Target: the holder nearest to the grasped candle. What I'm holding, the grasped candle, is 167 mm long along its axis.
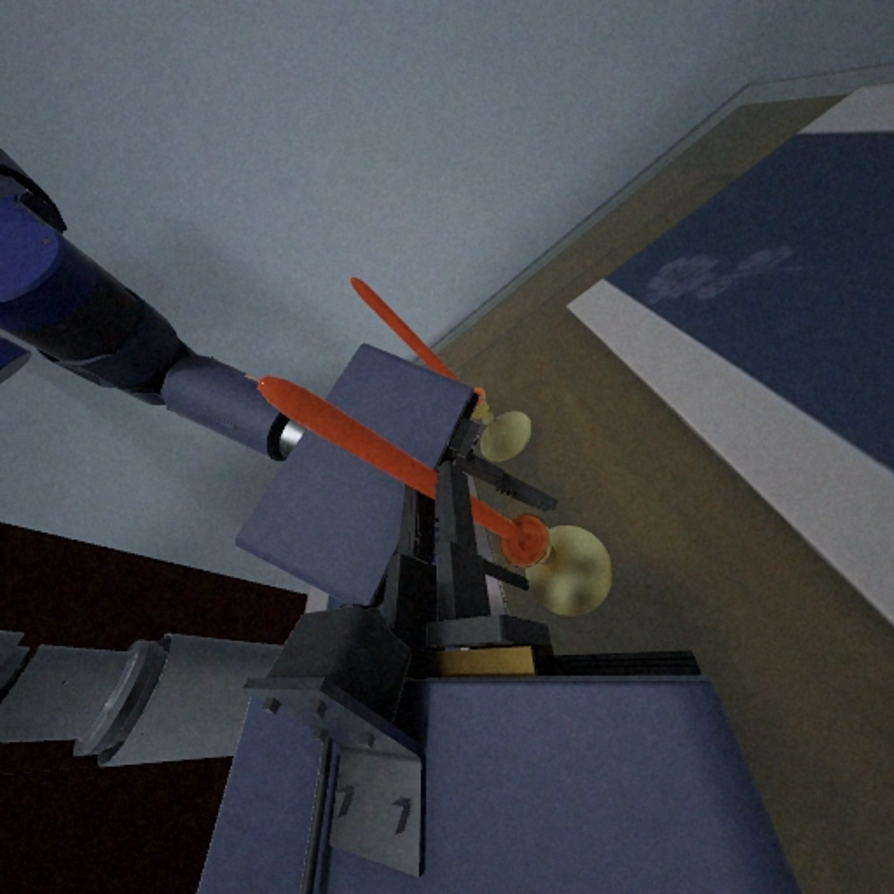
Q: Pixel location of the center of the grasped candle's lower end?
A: [508, 530]

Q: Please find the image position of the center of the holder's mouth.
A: [523, 539]

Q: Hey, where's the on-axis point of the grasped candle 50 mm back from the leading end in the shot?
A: [469, 506]

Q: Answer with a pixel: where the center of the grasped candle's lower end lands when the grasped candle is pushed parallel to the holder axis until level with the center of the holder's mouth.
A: [513, 533]

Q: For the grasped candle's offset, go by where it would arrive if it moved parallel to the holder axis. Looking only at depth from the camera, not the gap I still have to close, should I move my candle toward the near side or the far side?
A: Toward the near side.

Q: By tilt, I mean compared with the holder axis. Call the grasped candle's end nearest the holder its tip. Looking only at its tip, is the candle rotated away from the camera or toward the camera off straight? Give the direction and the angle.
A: Away from the camera, 8°

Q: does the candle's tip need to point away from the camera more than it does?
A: no

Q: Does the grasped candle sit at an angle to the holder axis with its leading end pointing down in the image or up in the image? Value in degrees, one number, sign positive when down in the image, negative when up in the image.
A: -1

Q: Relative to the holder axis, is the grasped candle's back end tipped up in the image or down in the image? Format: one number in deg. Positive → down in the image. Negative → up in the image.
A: +1
